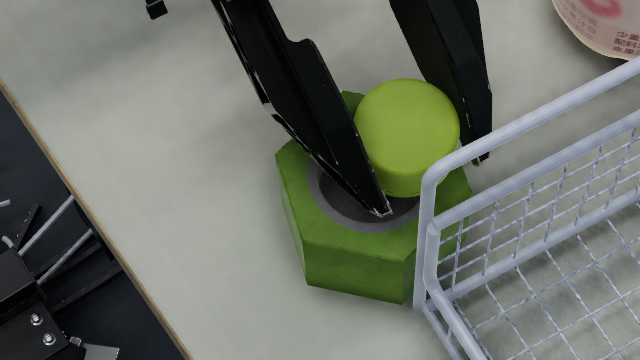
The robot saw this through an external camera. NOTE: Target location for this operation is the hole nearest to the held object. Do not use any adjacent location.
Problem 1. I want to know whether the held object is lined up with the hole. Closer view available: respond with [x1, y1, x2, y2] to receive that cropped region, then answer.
[270, 10, 560, 300]
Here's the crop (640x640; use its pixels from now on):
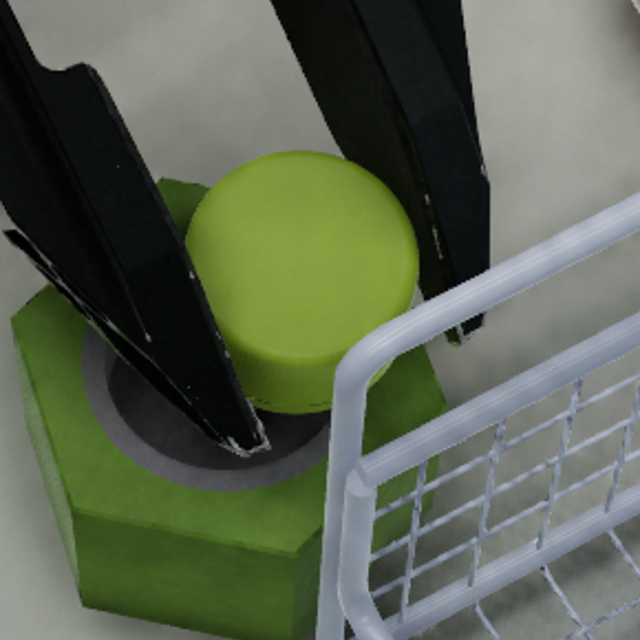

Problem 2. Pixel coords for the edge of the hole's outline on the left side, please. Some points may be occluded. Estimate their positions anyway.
(104, 356)

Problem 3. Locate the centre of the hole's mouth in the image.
(226, 359)

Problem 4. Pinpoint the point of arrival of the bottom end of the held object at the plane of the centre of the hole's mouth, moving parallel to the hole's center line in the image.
(291, 324)

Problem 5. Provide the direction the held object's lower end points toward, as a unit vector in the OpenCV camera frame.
[-0.01, 0.33, 0.94]

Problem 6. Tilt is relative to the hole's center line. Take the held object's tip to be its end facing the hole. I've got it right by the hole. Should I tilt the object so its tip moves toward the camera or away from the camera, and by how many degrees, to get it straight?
Tip toward the camera, 7.2°

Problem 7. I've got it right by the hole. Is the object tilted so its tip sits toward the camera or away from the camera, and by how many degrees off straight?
Tip away from the camera, 7.2°

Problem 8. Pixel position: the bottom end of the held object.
(292, 306)

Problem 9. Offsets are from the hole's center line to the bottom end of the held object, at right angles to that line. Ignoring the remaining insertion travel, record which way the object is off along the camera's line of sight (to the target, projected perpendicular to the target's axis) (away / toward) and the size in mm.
Away, 5.2 mm

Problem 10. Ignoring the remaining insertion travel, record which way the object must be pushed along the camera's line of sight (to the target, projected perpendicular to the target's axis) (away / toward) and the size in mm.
Toward, 5.2 mm

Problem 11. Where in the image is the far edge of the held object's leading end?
(294, 201)

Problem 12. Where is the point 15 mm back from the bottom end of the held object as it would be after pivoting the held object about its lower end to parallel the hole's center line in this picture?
(294, 249)

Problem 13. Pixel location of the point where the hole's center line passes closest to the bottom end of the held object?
(226, 341)

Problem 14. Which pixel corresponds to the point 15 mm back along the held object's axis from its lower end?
(300, 263)
